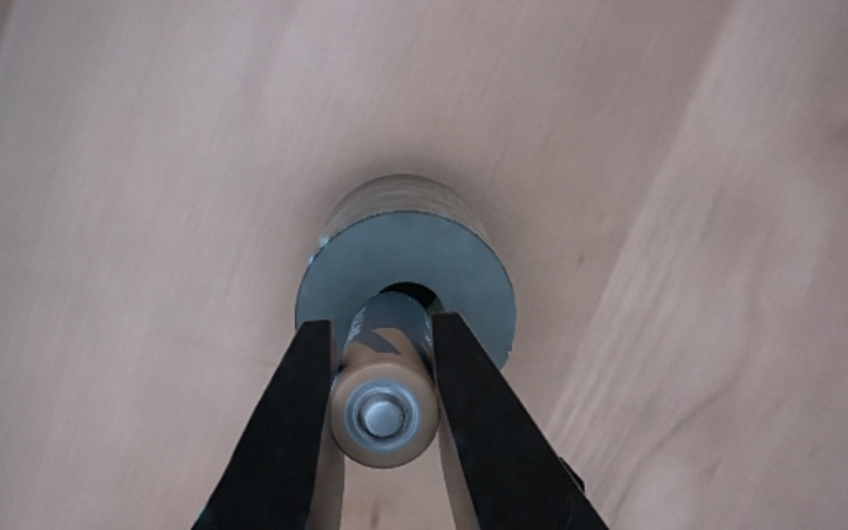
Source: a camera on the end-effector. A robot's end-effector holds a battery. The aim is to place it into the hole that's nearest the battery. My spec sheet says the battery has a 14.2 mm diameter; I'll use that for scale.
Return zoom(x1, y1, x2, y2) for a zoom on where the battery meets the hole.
zoom(240, 210, 560, 530)
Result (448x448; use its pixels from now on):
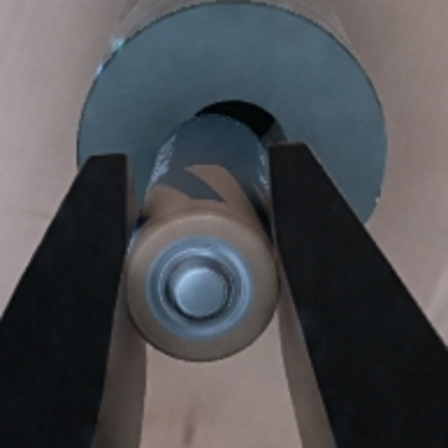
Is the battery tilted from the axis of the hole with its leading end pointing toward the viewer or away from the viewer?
away
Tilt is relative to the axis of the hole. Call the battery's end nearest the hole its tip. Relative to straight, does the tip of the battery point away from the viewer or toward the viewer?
away
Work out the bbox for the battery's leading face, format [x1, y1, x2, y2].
[156, 113, 267, 222]
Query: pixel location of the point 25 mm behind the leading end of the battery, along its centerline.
(207, 218)
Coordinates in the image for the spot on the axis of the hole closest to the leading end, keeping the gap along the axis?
(233, 168)
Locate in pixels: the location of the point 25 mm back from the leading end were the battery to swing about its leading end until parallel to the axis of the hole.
(211, 238)
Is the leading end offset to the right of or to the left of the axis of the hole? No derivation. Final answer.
left
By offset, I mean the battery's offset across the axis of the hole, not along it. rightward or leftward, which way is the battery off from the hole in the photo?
leftward
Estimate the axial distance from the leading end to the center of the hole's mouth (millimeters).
6.1
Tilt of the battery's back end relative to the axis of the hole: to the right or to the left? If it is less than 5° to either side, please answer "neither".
neither
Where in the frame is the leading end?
(212, 168)
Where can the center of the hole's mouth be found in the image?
(232, 155)
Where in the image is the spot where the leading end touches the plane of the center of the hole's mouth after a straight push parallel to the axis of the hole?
(212, 154)
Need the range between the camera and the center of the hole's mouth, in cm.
16.4 cm
